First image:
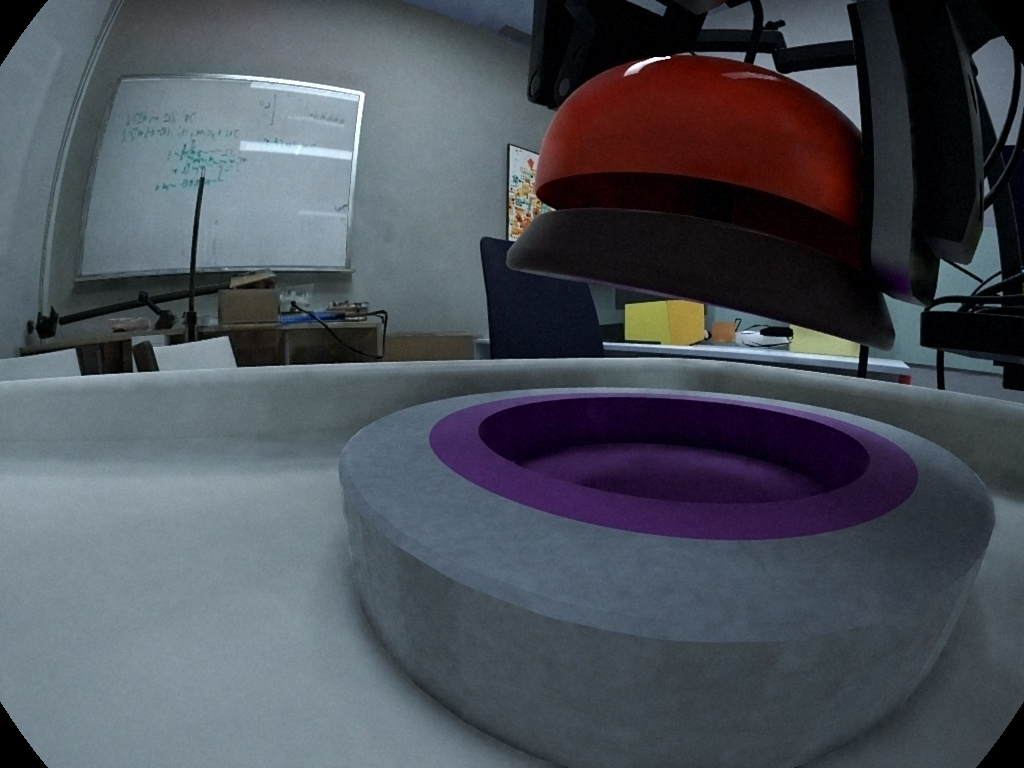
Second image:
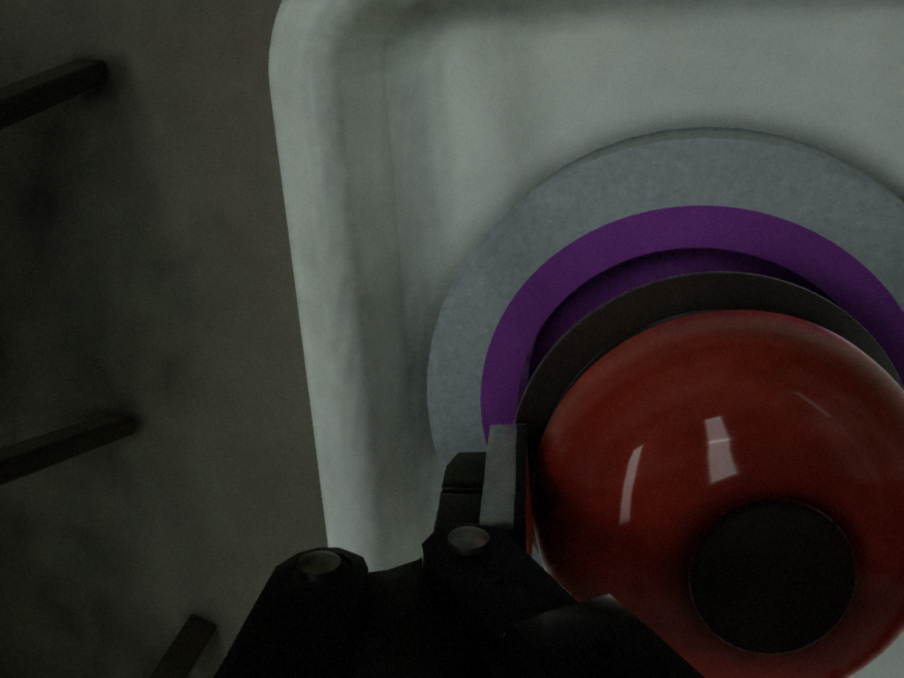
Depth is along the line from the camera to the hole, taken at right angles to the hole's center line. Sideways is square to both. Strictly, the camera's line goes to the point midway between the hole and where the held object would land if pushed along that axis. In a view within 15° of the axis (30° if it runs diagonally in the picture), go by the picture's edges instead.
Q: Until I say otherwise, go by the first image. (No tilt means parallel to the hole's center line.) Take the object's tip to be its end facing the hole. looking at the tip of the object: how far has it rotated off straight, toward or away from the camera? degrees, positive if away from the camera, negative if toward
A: +5°
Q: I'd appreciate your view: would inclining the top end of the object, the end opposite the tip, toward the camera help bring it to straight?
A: No
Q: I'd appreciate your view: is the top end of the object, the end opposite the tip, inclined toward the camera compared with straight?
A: Yes
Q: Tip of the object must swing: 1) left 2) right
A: 2
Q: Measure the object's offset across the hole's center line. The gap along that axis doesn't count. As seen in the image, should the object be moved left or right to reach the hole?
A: Left
